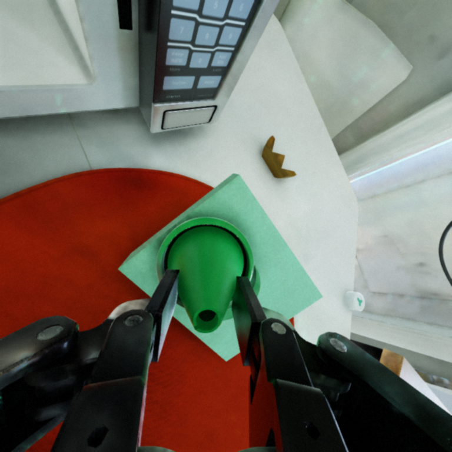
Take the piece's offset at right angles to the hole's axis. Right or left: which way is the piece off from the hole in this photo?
It's off to the left.
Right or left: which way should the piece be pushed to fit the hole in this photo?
It should be pushed to the right.
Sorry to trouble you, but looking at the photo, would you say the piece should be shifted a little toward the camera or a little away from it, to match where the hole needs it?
away
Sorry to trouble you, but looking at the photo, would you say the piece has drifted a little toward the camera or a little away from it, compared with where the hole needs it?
toward
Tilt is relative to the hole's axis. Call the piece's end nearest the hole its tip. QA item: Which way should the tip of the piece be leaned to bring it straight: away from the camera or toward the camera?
The tip should be leaned 10° toward the camera.
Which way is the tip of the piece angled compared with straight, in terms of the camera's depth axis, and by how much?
Away from the camera, 10°
